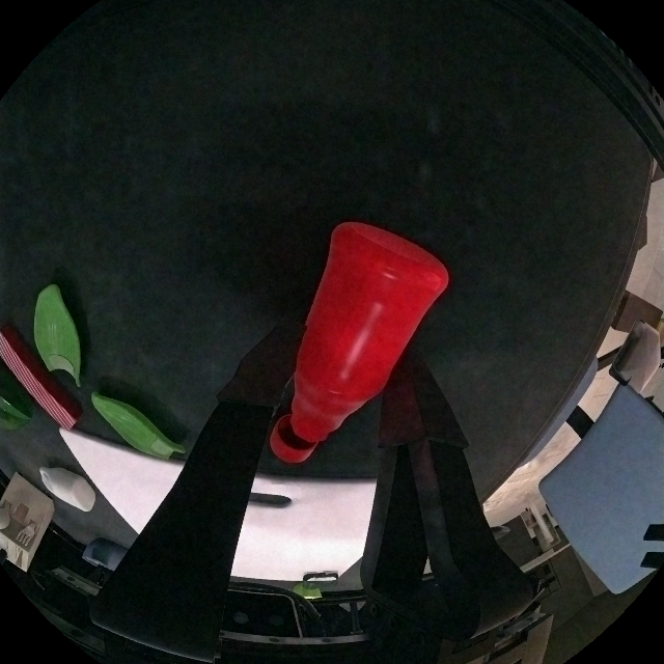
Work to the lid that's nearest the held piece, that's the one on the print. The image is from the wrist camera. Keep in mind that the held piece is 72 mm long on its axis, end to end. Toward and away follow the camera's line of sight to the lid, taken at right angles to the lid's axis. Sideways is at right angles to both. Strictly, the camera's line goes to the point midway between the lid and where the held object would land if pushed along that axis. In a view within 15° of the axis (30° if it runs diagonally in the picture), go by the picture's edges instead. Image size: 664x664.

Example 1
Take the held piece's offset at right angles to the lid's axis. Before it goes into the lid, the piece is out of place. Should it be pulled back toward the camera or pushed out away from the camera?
Pushed out
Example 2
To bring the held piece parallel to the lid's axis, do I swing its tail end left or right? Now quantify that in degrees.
3° right
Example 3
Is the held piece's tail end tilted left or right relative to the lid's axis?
Left
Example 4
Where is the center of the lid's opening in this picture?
(297, 431)
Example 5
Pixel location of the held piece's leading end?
(310, 425)
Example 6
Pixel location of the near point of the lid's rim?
(289, 445)
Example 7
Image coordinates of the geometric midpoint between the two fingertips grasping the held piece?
(348, 340)
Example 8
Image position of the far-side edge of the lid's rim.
(305, 419)
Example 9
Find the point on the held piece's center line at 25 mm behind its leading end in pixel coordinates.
(332, 380)
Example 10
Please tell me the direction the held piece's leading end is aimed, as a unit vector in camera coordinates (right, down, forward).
[-0.33, 0.79, 0.52]
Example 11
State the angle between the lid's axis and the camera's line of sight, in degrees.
37
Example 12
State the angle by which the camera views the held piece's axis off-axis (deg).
39
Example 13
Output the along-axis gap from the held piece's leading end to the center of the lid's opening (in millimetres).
18
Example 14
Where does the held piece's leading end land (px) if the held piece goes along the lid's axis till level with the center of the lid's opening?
(296, 447)
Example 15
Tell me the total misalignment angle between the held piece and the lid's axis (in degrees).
3
